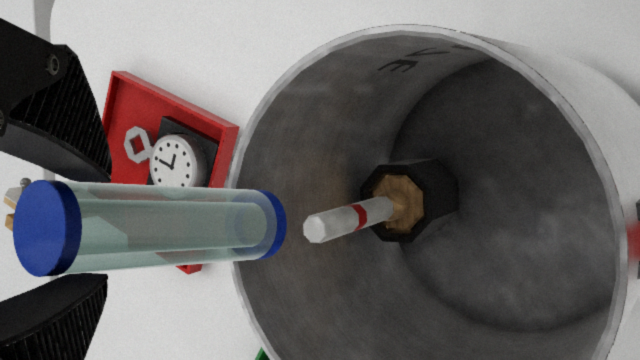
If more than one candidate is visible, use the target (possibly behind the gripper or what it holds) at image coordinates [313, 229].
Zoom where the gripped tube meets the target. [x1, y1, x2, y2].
[170, 130, 380, 340]
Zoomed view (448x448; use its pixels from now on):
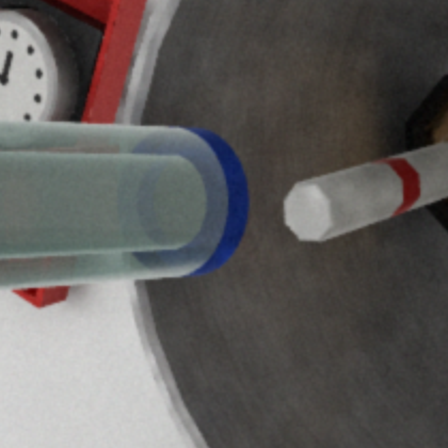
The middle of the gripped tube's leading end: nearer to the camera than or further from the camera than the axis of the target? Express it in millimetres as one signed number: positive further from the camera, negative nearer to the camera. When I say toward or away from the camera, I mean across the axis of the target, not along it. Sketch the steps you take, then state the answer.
Leading end at (192, 201), target at (306, 213)
Gap along the axis ≈ 29.2 mm
Pushed straight on, it lands at (278, 178)
Its miss has a component of 17.7 px further from the camera
Scale that way ≈ 4.01 px/mm
Offset = 17.7 / 4.01 = 4.4 mm
=> 4.4
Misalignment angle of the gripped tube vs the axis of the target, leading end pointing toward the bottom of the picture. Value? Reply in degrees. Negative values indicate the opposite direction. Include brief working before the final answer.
Leading end at (192, 201)
30 mm back along its center line: (76, 203)
If it were straight, that would be at (86, 229)
The difference has a component of 28.5 px toward the top of the picture
At about 5.82 px/mm, that's 28.5 / 5.82 = 4.9 mm
Its rear end leans asin(4.9 / 30) = 9° that way, so its leading end points toward the bottom of the picture
=> 9
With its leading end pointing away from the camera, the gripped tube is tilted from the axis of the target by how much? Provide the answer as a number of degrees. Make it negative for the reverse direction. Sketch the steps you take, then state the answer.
Leading end at (192, 201)
30 mm back along its center line: (76, 203)
If it were straight, that would be at (86, 229)
The difference has a component of 4.5 px further from the camera
At about 4.33 px/mm, that's 4.5 / 4.33 = 1.0 mm
Its rear end leans asin(1.0 / 30) = 2° that way, so its leading end points nearer to the camera
=> -2
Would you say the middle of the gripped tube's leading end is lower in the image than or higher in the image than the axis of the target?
Higher
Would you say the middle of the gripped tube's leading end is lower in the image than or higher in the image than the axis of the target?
Higher
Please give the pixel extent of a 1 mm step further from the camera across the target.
4.0
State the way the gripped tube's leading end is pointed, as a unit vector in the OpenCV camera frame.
[0.60, 0.04, 0.80]
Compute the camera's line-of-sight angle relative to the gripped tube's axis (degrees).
42°
